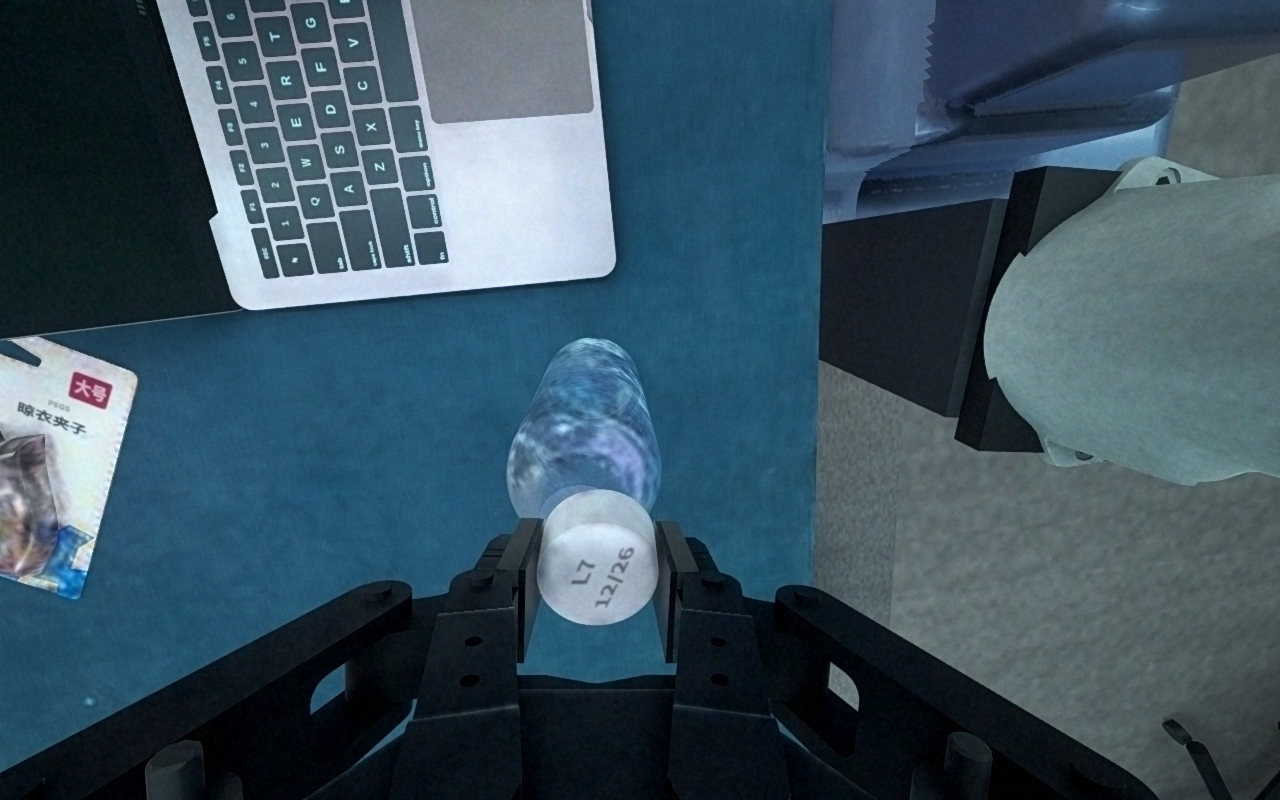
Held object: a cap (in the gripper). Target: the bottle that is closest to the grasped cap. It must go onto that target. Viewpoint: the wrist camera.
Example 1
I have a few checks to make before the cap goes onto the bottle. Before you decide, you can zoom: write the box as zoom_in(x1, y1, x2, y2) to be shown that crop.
zoom_in(480, 430, 690, 640)
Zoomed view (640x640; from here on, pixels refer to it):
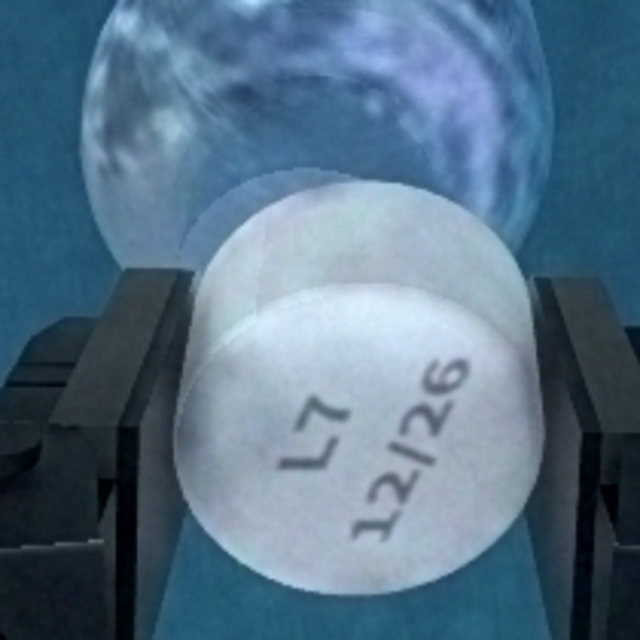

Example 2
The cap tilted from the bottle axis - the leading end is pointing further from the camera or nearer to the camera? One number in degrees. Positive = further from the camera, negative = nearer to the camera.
-4

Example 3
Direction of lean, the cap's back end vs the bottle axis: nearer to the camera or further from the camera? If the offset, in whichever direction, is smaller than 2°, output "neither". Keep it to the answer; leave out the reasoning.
further

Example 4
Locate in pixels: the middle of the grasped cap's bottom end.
[363, 329]

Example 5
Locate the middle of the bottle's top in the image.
[306, 289]

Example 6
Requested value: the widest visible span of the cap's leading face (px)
340 px

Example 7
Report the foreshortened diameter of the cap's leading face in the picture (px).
289 px

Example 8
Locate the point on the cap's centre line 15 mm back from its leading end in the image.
[361, 431]

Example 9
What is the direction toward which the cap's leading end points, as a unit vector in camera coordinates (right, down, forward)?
[-0.07, -0.33, 0.94]

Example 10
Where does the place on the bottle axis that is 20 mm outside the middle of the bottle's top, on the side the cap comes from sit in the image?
[298, 403]

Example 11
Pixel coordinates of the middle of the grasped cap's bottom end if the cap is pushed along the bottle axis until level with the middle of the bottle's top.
[363, 287]

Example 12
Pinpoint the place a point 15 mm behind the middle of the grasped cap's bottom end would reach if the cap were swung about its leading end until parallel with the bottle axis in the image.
[363, 421]

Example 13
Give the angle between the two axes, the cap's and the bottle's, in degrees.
4°
